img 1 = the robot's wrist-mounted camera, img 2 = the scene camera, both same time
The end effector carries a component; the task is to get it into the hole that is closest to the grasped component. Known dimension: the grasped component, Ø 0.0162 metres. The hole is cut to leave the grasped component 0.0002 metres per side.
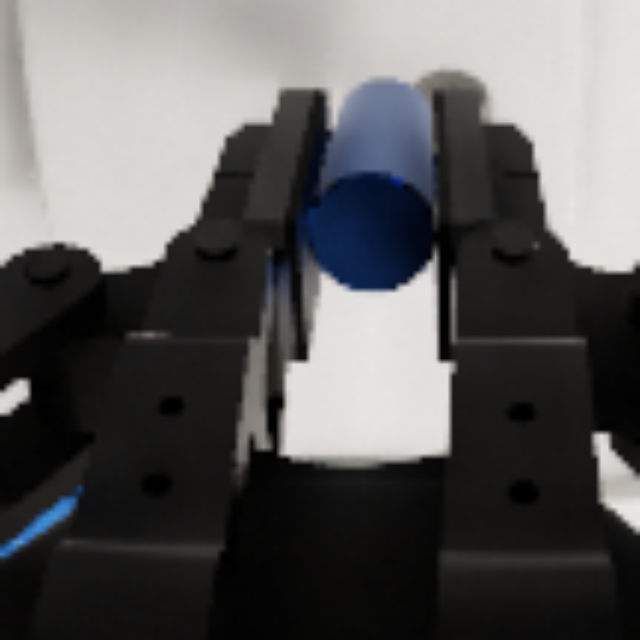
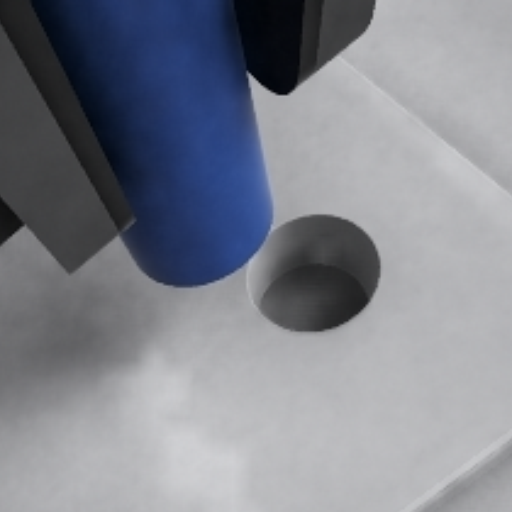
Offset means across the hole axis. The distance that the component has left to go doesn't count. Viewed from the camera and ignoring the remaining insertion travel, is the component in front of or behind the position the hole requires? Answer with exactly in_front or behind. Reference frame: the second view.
in_front

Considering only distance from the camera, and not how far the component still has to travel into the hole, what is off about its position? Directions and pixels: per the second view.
It is too close to the camera

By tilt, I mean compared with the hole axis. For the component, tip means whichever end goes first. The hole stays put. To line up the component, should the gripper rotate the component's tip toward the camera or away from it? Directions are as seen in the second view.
Rotate the tip 6° away from the camera.

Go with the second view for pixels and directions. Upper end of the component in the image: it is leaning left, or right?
left

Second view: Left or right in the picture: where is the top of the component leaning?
Left

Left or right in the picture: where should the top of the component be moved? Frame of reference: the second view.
Right

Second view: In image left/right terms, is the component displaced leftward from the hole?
Yes

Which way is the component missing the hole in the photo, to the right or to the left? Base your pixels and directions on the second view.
It's missing it to the left.

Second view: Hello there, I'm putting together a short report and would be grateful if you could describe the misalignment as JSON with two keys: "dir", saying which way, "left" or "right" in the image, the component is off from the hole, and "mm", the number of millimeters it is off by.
{"dir": "left", "mm": 11.9}
